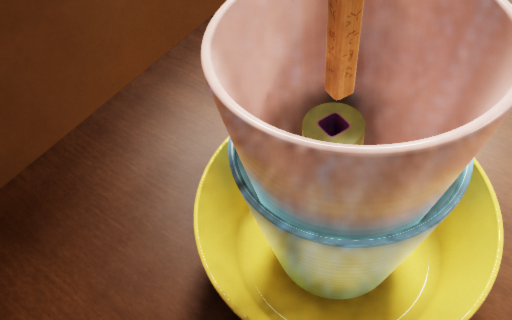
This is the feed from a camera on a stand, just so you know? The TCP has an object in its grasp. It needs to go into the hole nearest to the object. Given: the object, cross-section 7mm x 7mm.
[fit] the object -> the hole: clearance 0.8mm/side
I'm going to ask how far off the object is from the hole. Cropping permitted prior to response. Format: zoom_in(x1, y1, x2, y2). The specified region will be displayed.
zoom_in(230, 0, 420, 190)
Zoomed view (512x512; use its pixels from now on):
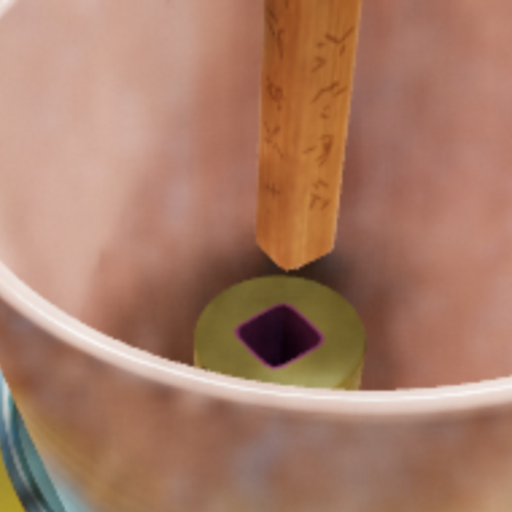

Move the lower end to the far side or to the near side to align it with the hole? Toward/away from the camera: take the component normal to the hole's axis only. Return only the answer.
far side

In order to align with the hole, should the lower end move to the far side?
yes

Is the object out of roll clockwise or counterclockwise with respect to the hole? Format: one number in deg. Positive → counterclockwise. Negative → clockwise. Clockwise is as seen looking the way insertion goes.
-5

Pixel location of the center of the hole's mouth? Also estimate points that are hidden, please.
(278, 335)

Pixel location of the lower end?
(293, 246)

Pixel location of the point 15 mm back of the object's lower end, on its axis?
(301, 136)

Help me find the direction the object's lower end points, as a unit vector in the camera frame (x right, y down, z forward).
[0.12, 0.60, 0.79]

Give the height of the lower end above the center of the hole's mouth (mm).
20

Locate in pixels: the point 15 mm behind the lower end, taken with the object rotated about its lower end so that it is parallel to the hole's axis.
(301, 136)

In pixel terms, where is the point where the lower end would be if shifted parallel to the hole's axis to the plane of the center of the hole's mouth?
(285, 363)
